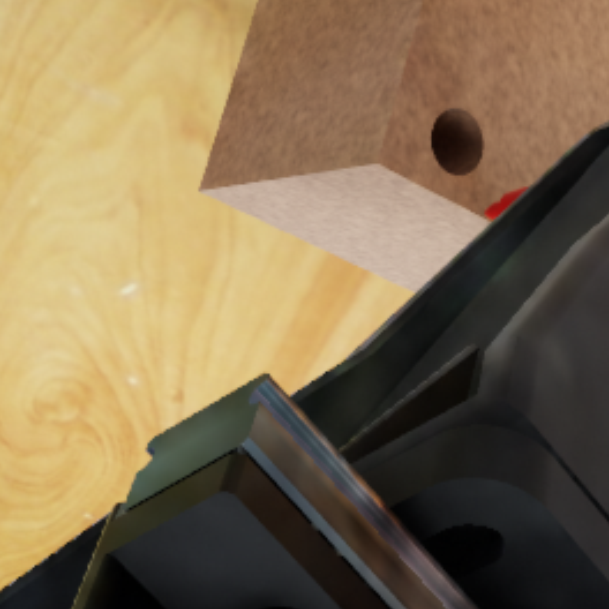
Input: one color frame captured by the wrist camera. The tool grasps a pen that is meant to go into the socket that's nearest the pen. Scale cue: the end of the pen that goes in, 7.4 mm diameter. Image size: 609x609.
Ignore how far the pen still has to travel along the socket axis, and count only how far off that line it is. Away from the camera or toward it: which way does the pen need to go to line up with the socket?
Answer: toward
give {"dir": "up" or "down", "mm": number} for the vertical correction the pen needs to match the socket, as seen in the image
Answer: {"dir": "up", "mm": 8.8}
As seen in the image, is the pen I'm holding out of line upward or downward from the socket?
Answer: downward
